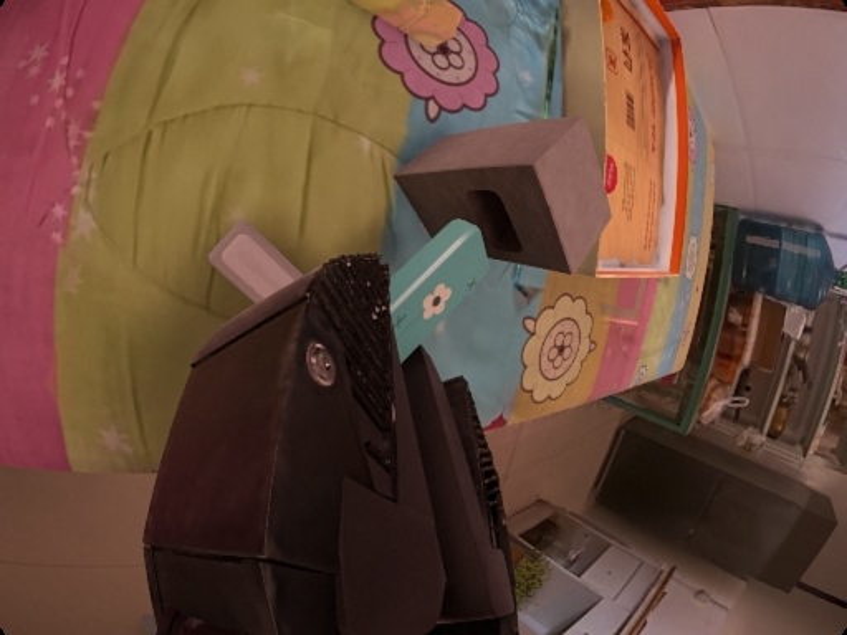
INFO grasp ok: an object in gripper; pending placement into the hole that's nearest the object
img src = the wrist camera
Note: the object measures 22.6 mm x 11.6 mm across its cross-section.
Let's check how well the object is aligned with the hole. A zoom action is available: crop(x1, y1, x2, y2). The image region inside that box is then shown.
crop(340, 140, 550, 350)
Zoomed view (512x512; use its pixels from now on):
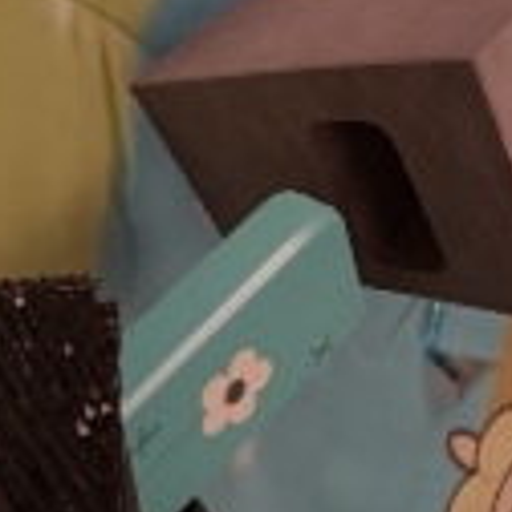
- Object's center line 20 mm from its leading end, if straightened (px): (239, 344)
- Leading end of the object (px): (330, 249)
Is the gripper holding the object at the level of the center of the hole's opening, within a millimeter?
No
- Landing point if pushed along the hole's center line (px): (377, 199)
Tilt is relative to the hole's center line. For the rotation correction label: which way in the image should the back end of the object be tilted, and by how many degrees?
Right, 1.6°
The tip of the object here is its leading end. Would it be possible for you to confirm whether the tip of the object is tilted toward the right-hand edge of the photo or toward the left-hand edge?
It is tilted toward the right-hand edge.
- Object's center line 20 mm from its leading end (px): (235, 343)
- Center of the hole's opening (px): (377, 198)
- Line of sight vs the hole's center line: 55.5°
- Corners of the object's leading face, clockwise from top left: (284, 180), (345, 204), (372, 313), (317, 286)
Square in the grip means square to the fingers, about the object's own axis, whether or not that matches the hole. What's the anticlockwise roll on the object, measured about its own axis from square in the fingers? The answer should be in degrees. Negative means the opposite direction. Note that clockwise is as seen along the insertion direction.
-11.6
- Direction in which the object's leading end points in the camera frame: [0.68, -0.70, 0.23]
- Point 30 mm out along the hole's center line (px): (248, 334)
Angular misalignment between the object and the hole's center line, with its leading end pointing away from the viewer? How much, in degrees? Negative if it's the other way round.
-2.3
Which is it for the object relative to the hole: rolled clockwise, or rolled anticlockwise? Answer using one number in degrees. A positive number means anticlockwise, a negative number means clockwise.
-16.3
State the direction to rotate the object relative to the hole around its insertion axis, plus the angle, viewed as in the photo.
counterclockwise, 16.3°
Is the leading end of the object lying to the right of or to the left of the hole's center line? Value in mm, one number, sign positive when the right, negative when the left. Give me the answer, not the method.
+0.1
